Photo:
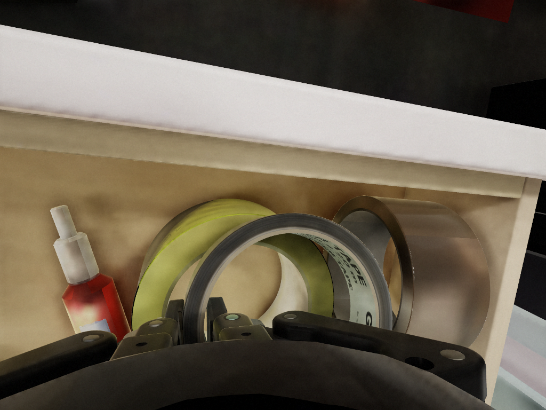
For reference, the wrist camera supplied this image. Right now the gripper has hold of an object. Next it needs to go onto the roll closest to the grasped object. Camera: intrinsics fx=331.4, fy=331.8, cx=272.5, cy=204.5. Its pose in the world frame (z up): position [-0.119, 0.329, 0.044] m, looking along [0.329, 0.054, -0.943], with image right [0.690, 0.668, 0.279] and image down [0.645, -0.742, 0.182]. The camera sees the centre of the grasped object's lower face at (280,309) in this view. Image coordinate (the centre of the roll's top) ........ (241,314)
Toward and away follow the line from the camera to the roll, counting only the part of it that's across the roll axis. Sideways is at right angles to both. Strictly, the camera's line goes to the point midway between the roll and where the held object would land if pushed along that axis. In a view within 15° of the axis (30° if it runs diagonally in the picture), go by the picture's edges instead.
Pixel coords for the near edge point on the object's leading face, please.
(237,225)

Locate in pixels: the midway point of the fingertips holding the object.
(195,320)

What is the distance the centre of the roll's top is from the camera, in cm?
18.5 cm

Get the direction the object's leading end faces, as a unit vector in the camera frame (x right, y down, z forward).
[-0.23, 0.08, 0.97]

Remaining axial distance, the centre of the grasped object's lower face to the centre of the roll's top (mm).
15.1 mm

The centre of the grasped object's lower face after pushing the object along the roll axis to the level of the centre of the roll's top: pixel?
(271,295)

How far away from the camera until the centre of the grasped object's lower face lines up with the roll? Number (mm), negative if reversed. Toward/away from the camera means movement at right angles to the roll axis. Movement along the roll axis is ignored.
0.8

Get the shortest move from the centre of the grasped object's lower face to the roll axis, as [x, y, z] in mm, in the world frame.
[-6.5, -17.7, 0.0]

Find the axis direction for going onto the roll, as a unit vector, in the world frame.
[0.00, 0.00, -1.00]

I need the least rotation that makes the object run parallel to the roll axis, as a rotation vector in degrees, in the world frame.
[9, 12, 0]

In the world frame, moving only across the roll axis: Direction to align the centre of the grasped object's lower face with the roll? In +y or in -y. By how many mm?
17.7 mm -y

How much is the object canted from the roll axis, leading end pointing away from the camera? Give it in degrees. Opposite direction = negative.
15

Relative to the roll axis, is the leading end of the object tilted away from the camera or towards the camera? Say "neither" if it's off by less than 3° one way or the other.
away

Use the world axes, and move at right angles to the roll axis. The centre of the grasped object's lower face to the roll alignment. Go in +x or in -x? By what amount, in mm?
6.5 mm -x
